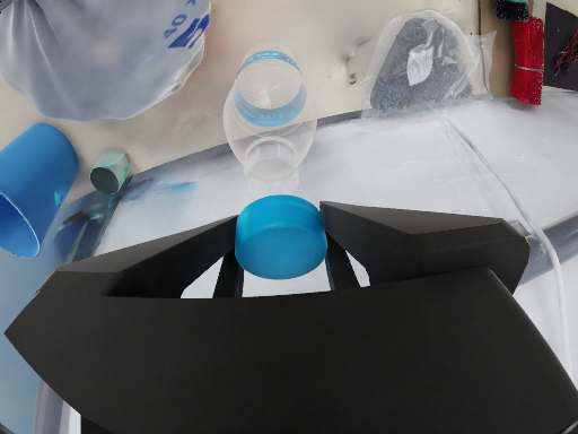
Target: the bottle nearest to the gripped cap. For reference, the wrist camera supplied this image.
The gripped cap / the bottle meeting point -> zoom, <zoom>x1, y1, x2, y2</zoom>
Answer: <zoom>170, 110, 340, 280</zoom>
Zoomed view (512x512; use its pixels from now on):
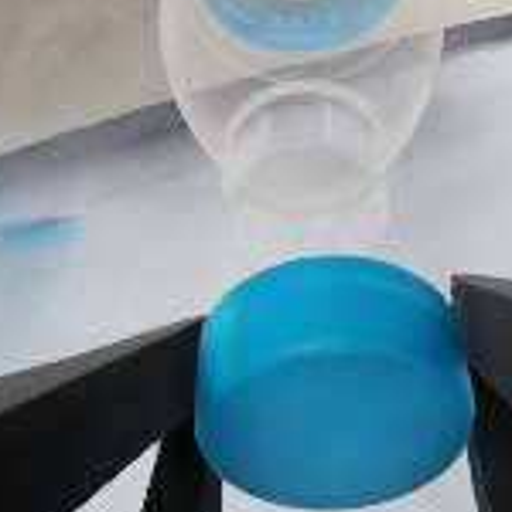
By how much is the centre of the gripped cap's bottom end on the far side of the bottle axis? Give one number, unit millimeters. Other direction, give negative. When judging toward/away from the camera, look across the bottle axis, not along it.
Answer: -2.9
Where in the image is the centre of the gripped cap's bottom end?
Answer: (330, 352)
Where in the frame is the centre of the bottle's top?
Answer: (307, 207)
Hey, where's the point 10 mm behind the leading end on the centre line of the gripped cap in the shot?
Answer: (334, 414)
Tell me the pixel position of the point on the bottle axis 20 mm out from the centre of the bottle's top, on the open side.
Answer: (311, 294)
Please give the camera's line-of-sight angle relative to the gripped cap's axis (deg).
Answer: 47°
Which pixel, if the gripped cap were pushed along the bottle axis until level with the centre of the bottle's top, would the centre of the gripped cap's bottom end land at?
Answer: (320, 192)
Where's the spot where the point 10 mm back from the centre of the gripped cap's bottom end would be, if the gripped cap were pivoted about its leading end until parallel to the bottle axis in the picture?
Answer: (334, 414)
